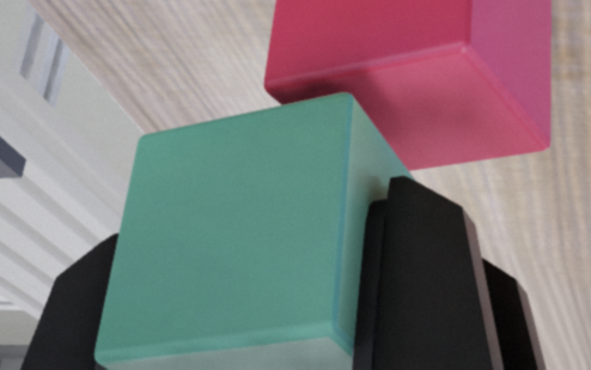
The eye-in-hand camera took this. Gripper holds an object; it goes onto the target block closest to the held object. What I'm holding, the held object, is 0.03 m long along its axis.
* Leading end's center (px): (293, 170)
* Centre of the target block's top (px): (410, 123)
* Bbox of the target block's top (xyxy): [257, 48, 554, 181]
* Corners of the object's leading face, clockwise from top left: (136, 131), (350, 86), (439, 206), (248, 237)
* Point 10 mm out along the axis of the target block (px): (405, 192)
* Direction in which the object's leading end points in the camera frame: [0.05, -0.81, 0.59]
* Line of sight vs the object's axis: 59 degrees
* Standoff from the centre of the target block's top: 7.8 mm
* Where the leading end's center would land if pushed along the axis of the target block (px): (300, 117)
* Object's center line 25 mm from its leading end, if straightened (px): (269, 362)
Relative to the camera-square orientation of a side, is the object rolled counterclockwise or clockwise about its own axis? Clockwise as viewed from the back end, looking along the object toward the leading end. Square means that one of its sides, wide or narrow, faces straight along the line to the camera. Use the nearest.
Counterclockwise
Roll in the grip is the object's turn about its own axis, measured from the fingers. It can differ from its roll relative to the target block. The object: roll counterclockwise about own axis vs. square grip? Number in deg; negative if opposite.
-1
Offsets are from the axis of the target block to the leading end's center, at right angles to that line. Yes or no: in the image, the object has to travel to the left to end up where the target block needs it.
No
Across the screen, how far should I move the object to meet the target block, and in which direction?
14.6 mm to the right
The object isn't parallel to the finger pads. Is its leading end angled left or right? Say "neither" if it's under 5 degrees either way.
neither
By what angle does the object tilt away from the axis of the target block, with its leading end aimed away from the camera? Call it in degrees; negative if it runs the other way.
7
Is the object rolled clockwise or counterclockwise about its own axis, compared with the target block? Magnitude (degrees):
Clockwise, 5 degrees
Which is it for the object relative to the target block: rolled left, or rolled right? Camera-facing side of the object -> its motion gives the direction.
Right
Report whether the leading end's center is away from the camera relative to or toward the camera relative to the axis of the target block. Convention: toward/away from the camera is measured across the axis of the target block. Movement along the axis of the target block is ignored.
Away
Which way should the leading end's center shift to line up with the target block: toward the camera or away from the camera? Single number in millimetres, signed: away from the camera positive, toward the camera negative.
-1.5
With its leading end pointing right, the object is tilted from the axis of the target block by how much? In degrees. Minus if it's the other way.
-1
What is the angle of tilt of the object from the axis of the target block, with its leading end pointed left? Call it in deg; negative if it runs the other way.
1
